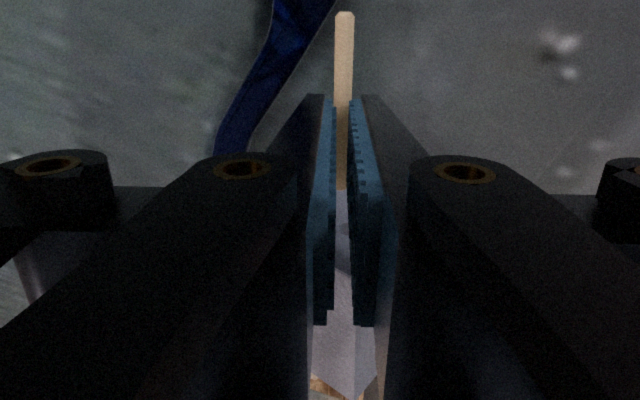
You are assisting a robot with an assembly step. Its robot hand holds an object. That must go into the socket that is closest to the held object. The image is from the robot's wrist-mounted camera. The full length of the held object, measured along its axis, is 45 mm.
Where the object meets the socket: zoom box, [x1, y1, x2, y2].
[230, 80, 420, 270]
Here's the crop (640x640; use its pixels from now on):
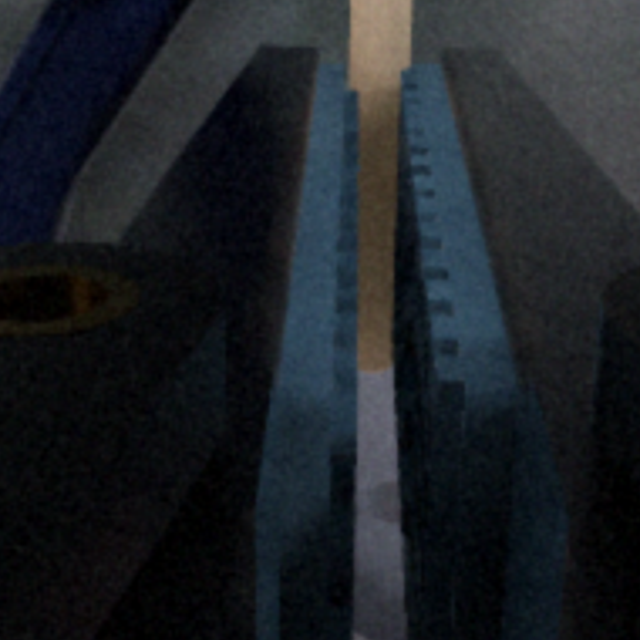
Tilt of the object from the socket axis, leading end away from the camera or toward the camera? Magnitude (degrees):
Toward, 5°
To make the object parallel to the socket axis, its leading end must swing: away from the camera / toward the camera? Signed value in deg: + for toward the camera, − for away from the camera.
-5
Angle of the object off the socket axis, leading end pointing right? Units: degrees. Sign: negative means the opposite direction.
-1
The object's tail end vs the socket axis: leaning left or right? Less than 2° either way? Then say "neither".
neither
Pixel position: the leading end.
(371,366)
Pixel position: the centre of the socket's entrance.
(403,501)
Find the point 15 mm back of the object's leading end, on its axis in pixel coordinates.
(376,190)
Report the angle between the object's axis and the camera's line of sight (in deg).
65°
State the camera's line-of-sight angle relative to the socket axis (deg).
55°
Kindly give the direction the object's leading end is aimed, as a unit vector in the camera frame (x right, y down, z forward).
[0.00, 0.90, 0.44]
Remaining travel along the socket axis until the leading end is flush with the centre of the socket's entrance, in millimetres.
13.6 mm
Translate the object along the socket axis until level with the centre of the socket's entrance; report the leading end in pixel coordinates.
(371,502)
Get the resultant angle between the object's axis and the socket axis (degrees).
5°
